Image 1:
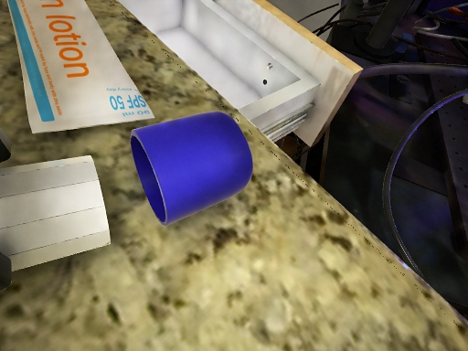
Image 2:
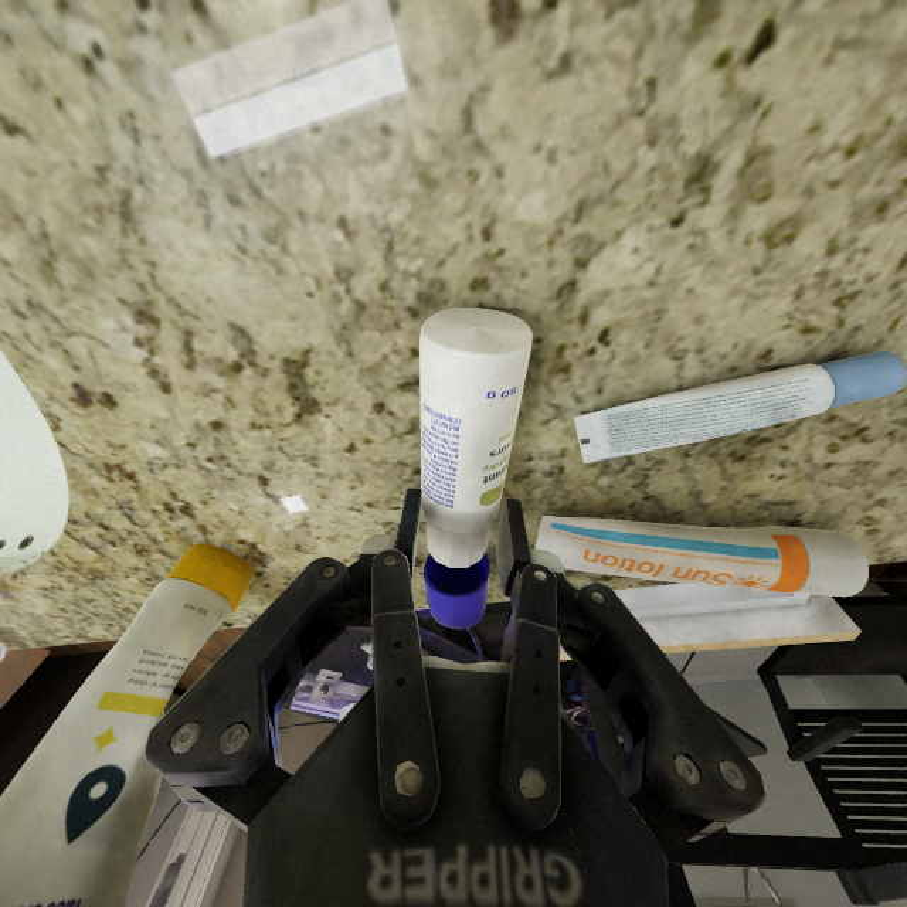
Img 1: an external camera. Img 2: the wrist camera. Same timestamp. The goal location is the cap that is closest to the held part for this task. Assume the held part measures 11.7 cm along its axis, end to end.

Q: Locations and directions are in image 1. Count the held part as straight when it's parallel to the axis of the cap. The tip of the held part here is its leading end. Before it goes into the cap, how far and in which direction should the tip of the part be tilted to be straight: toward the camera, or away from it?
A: 2.6° toward the camera

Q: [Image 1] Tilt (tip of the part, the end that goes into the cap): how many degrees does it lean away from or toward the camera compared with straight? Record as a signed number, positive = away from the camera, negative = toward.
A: 2.6°

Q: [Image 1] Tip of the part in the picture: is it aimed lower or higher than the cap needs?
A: lower

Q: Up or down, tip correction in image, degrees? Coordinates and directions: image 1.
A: Up 7.0°

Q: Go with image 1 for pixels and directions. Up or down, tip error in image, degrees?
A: Down 7.0°

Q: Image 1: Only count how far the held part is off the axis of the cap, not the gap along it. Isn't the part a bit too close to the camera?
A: No

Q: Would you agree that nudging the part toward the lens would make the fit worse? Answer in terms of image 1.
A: No

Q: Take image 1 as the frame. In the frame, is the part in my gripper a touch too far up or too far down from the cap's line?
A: down

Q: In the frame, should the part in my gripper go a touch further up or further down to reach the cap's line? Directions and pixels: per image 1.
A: up

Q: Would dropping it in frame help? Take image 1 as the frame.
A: No
